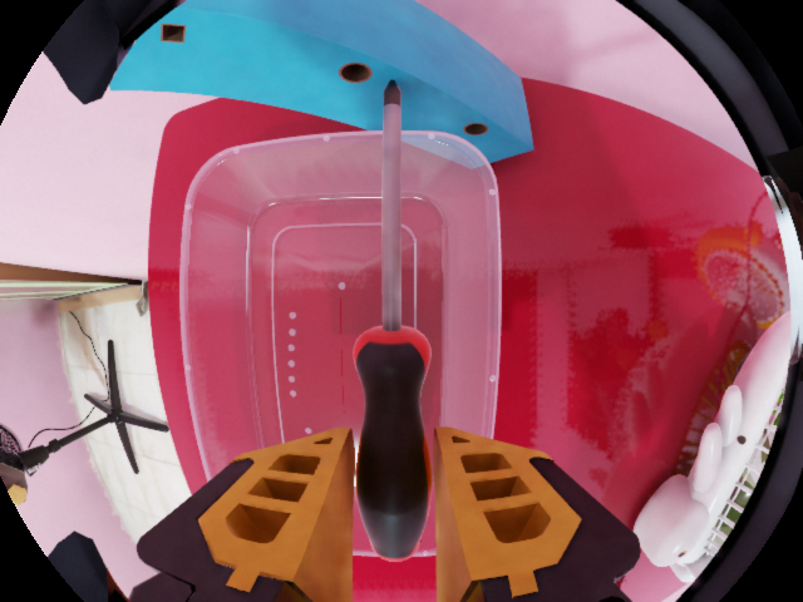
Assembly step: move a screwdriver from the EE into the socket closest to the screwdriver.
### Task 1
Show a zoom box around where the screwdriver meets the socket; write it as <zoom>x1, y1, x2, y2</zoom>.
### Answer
<zoom>310, 10, 500, 200</zoom>
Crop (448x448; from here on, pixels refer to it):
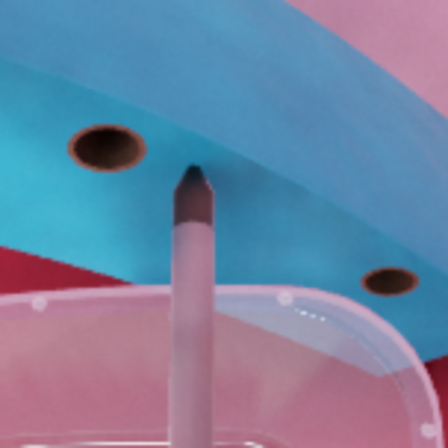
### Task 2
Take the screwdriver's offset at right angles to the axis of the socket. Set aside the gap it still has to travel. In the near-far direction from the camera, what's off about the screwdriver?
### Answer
It's too far from the camera.
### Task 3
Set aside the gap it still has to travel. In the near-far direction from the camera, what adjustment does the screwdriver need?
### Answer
Move it nearer the camera.
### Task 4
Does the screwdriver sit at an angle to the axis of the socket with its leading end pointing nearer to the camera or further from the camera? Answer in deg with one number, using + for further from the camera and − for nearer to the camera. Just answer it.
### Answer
-7
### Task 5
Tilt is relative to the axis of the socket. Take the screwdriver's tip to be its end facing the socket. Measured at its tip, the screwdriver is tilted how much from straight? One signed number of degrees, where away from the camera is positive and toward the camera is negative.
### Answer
-7°
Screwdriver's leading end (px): (193, 166)
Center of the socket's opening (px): (106, 149)
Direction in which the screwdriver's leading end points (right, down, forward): [0.00, -0.99, -0.15]
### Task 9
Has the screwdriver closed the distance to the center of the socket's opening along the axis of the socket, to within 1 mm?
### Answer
Yes
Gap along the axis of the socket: 0.6 mm
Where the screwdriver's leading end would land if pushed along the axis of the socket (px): (194, 163)
